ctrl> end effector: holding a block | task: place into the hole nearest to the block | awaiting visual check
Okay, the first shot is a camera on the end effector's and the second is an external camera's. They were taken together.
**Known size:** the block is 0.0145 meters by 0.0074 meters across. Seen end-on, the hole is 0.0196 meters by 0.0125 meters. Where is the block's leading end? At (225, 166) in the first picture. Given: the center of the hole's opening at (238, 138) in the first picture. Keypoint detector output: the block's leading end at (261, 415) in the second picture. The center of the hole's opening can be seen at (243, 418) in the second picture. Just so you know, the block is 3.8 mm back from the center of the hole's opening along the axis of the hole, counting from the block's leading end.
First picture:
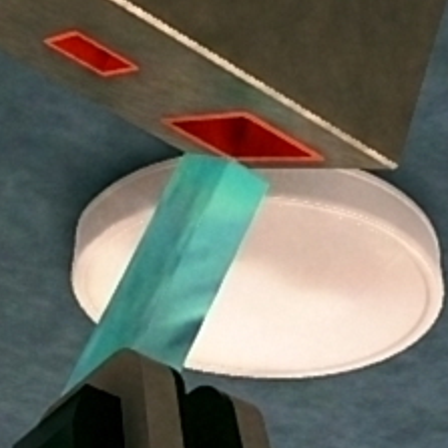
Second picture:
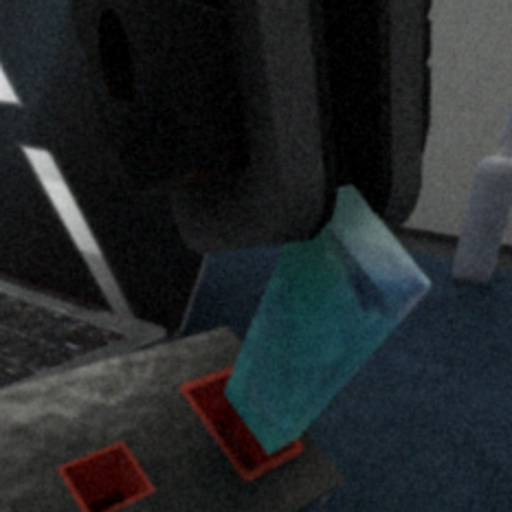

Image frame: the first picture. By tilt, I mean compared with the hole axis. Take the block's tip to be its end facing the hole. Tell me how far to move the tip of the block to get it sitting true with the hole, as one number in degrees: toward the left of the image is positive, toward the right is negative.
6.2°
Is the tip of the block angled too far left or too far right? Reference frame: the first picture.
Too far right
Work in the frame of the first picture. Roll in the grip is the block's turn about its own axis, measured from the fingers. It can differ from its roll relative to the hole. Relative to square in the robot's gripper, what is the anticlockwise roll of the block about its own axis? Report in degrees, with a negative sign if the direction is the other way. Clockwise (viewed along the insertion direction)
6.5
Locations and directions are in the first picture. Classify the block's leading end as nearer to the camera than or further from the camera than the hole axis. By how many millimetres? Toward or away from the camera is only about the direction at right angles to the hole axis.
Further, 2.8 mm
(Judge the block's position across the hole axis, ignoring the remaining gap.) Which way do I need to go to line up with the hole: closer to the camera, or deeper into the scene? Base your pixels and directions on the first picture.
Closer to the camera.
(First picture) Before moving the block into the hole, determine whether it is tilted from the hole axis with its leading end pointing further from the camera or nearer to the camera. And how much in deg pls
Nearer, 2.7 degrees
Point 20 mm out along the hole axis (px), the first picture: (189, 272)
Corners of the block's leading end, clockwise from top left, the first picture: (183, 151), (231, 157), (271, 183), (220, 175)
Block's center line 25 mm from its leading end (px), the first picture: (146, 328)
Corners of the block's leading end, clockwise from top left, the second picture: (222, 392), (254, 377), (298, 437), (268, 456)
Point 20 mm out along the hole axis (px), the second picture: (273, 350)
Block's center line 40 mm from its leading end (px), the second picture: (362, 254)
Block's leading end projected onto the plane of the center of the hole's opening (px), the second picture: (255, 426)
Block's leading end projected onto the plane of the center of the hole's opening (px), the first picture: (234, 142)
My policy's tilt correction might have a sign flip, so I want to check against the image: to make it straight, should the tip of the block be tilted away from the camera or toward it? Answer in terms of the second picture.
The tip should be tilted toward the camera.
